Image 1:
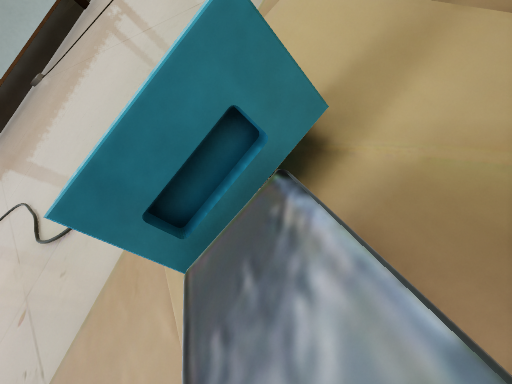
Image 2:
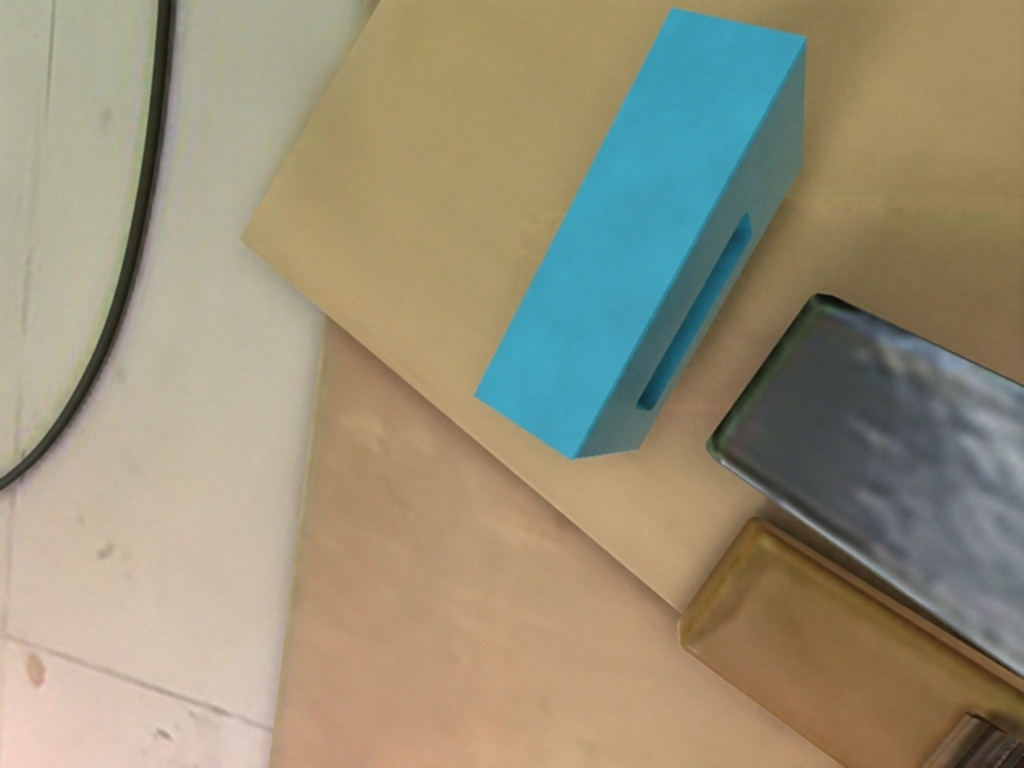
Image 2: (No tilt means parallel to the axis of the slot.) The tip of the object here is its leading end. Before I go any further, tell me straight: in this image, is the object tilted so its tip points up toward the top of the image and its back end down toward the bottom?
Yes
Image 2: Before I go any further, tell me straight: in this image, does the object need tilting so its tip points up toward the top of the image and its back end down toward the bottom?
No
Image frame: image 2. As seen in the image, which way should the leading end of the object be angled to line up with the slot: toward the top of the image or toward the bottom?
bottom
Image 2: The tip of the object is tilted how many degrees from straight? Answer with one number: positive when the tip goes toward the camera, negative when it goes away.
-7°
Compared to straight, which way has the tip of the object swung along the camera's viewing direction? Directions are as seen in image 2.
Away from the camera
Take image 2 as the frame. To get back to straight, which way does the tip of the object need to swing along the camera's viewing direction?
Toward the camera
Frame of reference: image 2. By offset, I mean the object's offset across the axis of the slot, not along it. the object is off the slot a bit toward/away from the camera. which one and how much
away, 18 mm
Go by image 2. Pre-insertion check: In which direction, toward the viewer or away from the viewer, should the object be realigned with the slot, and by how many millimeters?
Toward the viewer, 18 mm
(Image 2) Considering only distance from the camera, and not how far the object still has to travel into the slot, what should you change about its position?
Move it closer to the camera
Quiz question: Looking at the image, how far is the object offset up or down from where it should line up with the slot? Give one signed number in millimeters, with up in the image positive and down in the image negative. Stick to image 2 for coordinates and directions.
-7 mm
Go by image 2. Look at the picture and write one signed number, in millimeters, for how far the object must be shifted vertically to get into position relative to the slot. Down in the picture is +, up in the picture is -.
-7 mm
